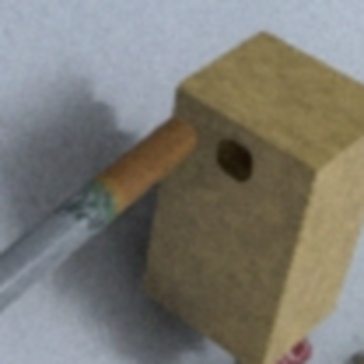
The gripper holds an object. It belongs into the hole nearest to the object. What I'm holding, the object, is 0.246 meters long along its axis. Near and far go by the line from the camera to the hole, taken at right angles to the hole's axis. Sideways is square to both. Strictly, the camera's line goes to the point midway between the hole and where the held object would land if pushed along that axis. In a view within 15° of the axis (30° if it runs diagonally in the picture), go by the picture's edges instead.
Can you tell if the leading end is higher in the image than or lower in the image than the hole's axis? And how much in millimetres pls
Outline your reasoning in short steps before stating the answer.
Leading end at (182,133), hole at (234,160)
Gap along the axis ≈ 6.7 mm
Pushed straight in, it lands at (205,117)
Its miss has a component of 51.3 px toward the top of the picture
Scale that way ≈ 5.55 px/mm
Offset = 51.3 / 5.55 = 9.2 mm
=> Higher, 9.2 mm
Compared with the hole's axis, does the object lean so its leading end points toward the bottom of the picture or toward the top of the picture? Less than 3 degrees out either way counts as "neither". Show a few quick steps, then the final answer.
Leading end at (182,133)
30 mm back along its center line: (74,221)
If it were straight, that would be at (66,210)
The difference has a component of 13.7 px toward the bottom of the picture
At about 6.13 px/mm, that's 13.7 / 6.13 = 2.2 mm
Its back end leans asin(2.2 / 30) = 4° that way, so its leading end points toward the top of the picture
=> Up
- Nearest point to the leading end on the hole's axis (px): (211,176)
